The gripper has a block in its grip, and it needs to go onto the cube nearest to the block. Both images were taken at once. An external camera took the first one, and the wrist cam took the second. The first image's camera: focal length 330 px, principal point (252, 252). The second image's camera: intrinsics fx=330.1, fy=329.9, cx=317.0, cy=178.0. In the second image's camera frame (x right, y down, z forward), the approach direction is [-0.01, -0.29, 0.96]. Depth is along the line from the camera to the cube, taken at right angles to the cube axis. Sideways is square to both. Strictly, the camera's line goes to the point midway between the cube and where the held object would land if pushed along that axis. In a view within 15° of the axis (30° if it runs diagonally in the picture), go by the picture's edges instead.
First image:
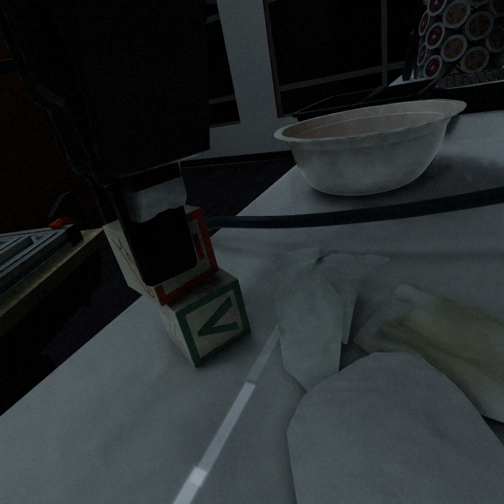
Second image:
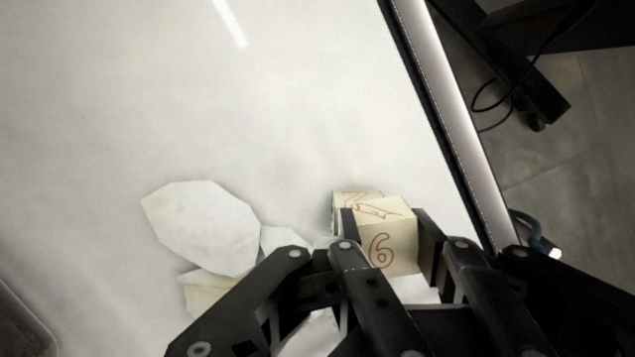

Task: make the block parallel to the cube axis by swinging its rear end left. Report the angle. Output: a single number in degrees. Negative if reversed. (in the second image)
0

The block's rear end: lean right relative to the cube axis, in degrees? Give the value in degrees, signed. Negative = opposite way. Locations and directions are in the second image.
0

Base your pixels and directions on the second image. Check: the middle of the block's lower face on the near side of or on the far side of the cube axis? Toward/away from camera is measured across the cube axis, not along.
Near side

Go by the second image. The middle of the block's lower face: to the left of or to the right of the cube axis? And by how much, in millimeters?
Right, 8.6 mm

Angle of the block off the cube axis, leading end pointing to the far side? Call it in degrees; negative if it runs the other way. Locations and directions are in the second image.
0

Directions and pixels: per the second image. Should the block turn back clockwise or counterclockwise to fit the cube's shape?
clockwise

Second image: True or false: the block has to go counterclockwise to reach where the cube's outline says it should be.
False.

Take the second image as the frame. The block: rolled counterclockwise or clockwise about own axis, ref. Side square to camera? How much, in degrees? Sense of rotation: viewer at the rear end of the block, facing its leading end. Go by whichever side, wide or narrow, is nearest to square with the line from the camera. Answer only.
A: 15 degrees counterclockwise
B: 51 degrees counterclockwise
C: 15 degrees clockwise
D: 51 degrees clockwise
C
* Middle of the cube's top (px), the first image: (191, 281)
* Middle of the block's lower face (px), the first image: (172, 278)
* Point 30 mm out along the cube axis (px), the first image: (170, 218)
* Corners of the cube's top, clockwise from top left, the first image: (147, 285), (204, 257), (238, 278), (174, 313)
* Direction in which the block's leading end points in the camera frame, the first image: [0.20, 0.87, 0.44]
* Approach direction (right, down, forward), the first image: [0.19, 0.87, 0.45]
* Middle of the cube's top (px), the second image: (361, 231)
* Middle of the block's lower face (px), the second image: (375, 224)
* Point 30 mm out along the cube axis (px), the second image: (369, 259)
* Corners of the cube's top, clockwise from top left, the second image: (334, 206), (390, 206), (387, 255), (333, 255)
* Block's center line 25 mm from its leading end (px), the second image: (384, 246)
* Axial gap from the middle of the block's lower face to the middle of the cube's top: 1.7 mm
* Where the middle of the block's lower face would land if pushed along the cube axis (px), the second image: (374, 222)
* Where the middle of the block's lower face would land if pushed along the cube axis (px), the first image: (174, 281)
